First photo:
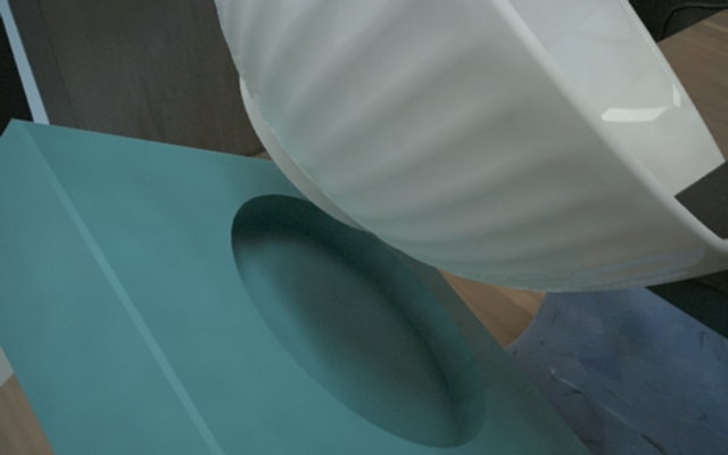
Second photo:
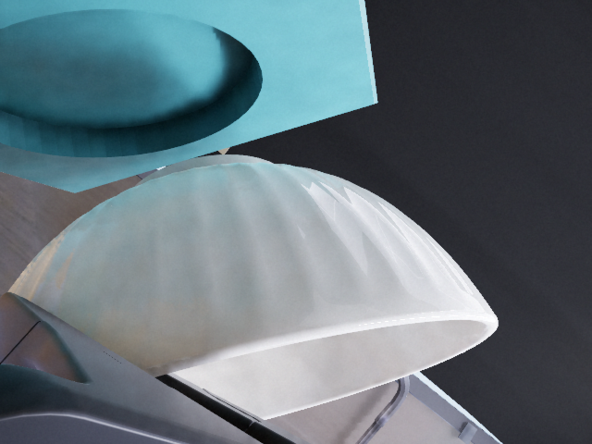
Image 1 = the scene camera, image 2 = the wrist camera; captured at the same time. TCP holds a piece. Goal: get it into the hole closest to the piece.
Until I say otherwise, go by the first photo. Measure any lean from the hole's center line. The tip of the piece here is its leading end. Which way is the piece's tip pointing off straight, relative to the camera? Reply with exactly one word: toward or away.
away
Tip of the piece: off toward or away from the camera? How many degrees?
Away, 11°
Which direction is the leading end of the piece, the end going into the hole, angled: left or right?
left
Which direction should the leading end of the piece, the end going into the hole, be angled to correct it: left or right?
right
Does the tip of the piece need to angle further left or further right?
Further right
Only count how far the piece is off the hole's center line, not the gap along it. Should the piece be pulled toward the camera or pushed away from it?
pulled
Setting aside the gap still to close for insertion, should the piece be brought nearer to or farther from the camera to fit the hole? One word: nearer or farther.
nearer
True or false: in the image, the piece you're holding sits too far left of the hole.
True
